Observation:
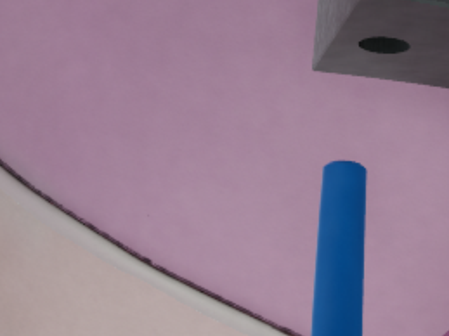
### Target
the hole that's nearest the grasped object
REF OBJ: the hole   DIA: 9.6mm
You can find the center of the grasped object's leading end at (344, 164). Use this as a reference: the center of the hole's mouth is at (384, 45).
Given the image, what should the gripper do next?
Swing the grasped object's tail end 9° away from the camera, pivoting on its leading end. Move the grasped object 5.7 mm right and 2.3 mm away from the camera. Then guide it straight in.

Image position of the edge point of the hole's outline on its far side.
(383, 53)

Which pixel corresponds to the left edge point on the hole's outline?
(358, 44)

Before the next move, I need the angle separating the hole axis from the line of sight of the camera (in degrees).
71

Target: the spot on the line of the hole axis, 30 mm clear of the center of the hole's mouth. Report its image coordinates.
(374, 205)

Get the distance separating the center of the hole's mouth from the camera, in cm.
10.5 cm

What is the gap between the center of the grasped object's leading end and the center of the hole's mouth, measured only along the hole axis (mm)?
23.2

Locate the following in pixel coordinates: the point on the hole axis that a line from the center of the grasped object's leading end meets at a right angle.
(376, 168)

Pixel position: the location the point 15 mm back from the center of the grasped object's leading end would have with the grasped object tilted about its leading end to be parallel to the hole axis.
(340, 250)

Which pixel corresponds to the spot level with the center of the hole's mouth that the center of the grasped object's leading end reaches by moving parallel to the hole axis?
(353, 39)
